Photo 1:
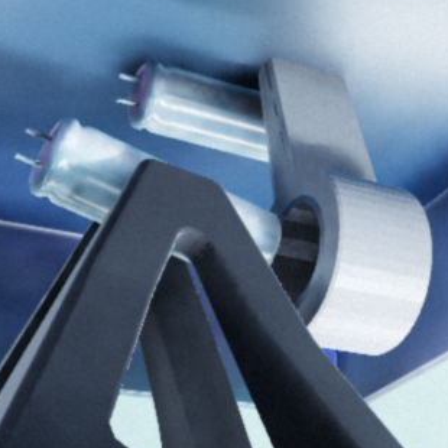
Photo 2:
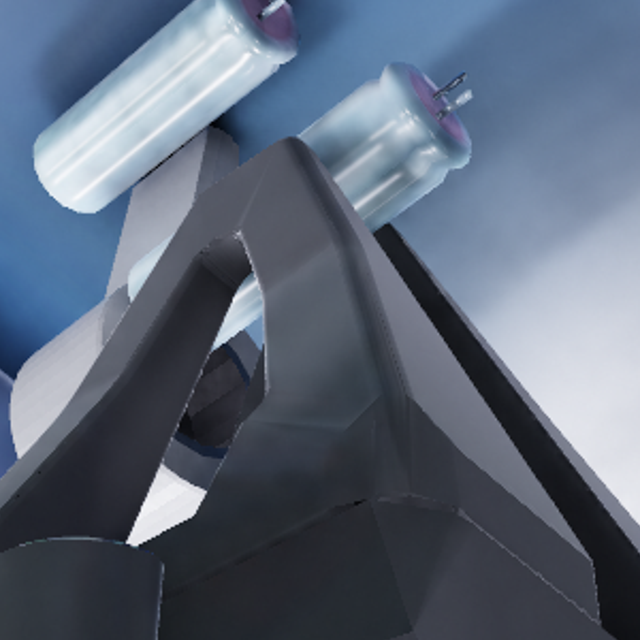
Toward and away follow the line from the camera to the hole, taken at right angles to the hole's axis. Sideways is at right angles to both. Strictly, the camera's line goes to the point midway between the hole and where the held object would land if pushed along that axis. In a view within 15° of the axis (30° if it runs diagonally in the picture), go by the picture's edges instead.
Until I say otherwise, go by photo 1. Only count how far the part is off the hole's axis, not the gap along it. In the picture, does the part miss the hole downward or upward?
It misses downward in the picture.

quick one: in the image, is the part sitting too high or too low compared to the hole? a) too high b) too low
b

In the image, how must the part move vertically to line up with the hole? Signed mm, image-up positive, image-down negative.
+0.9 mm

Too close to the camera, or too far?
Too far.

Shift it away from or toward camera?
Toward

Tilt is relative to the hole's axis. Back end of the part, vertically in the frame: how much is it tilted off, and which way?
12°, up

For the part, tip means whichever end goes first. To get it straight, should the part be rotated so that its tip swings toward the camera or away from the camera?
Away from the camera

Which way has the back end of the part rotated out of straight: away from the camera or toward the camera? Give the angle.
Away from the camera, 3°
